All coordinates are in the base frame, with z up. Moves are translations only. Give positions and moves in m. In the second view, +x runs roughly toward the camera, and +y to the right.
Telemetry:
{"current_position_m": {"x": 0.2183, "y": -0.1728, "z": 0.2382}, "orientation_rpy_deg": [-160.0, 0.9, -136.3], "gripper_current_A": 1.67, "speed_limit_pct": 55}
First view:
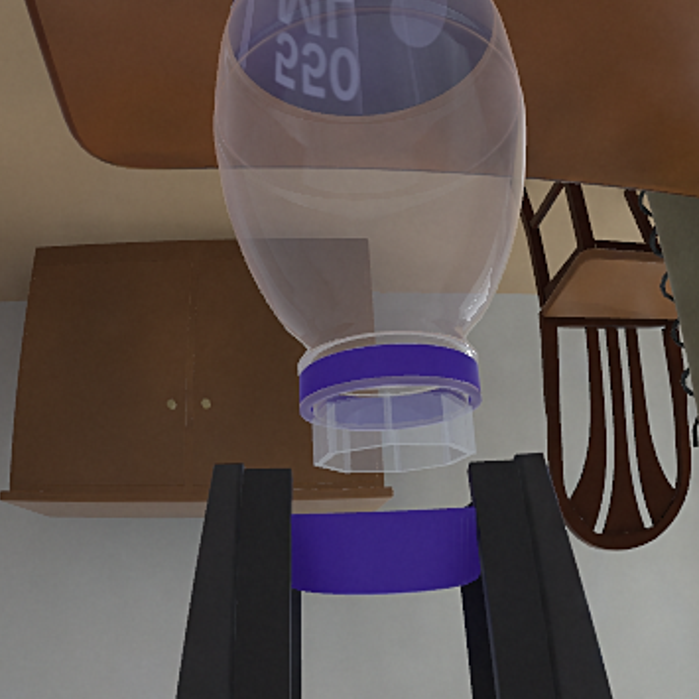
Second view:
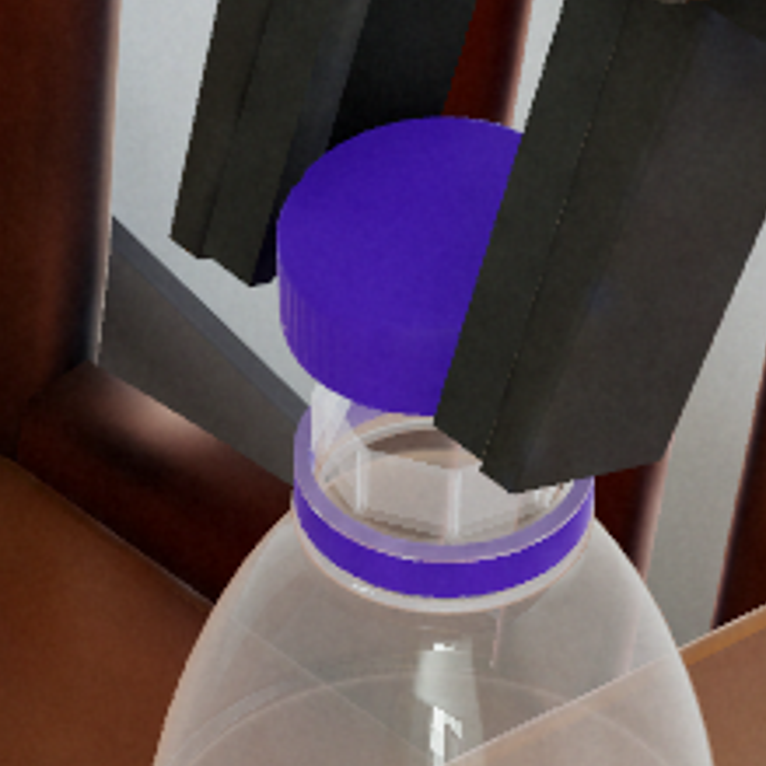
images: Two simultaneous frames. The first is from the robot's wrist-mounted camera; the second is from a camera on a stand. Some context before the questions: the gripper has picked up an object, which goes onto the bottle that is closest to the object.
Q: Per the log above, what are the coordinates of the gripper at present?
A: {"x": 0.2183, "y": -0.1728, "z": 0.2382}
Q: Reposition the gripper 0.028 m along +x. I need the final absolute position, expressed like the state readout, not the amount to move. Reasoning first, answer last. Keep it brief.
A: Now at {"x": 0.2183, "y": -0.1728, "z": 0.2382}
Move by {"x": 0.0280, "y": 0.0000, "z": 0.0000}
x: 0.2183 + 0.0280 = 0.2463
y: -0.1728 + 0.0000 = -0.1728
z: 0.2382 + 0.0000 = 0.2382
Answer: {"x": 0.2463, "y": -0.1728, "z": 0.2382}
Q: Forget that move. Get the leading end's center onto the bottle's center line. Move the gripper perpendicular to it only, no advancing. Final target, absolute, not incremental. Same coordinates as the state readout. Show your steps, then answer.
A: Now at {"x": 0.2183, "y": -0.1728, "z": 0.2382}
Move by {"x": 0.0032, "y": 0.0009, "z": 0.0000}
x: 0.2183 + 0.0032 = 0.2215
y: -0.1728 + 0.0009 = -0.1719
z: 0.2382 + 0.0000 = 0.2382
Answer: {"x": 0.2215, "y": -0.1719, "z": 0.2382}
